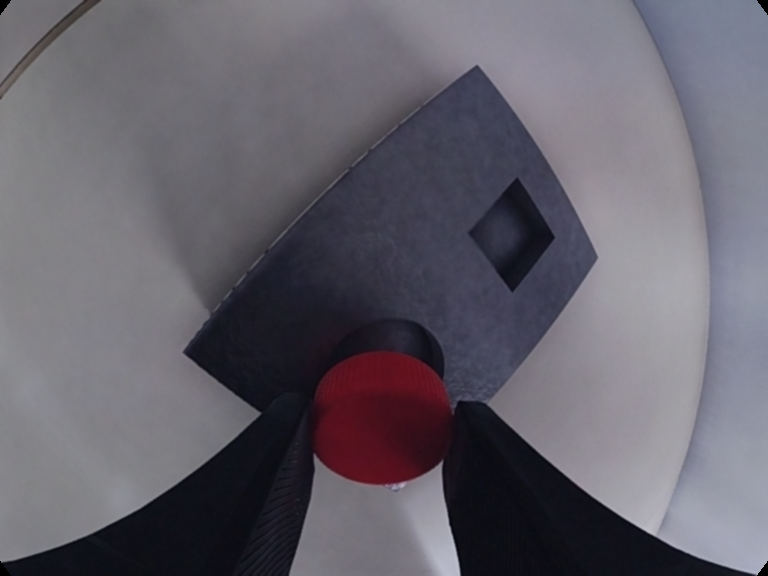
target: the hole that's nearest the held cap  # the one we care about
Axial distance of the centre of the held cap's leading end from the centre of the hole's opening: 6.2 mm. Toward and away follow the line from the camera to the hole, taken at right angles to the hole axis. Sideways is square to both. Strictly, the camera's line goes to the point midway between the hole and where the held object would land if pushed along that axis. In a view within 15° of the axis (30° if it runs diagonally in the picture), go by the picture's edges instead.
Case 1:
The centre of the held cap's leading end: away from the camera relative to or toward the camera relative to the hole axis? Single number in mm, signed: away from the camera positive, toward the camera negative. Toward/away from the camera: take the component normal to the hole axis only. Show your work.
Leading end at (381, 408), hole at (386, 379)
Gap along the axis ≈ 6.2 mm
Pushed straight in, it lands at (373, 395)
Its miss has a component of 6.9 px away from the camera
Scale that way ≈ 3.46 px/mm
Offset = 6.9 / 3.46 = 2.0 mm
Answer: 2.0
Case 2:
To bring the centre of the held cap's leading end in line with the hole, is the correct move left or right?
right
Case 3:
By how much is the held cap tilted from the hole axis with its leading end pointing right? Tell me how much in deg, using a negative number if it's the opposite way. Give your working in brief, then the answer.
Leading end at (381, 408)
10 mm back along its center line: (381, 438)
If it were straight, that would be at (395, 433)
The difference has a component of 14.6 px left
At about 4.96 px/mm, that's 14.6 / 4.96 = 2.9 mm
Its back end leans asin(2.9 / 10) = 17° that way, so its leading end points right
Answer: 17
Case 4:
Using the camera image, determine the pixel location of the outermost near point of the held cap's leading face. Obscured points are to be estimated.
(348, 357)
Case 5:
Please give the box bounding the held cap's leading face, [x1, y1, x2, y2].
[314, 351, 447, 453]
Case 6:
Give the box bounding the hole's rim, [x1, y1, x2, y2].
[322, 317, 444, 431]
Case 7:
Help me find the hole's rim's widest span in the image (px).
127 px
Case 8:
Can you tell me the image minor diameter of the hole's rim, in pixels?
108 px
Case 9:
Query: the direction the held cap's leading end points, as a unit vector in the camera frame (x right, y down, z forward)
[-0.02, -0.31, 0.95]
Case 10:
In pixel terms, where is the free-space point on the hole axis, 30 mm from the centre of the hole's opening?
(442, 455)
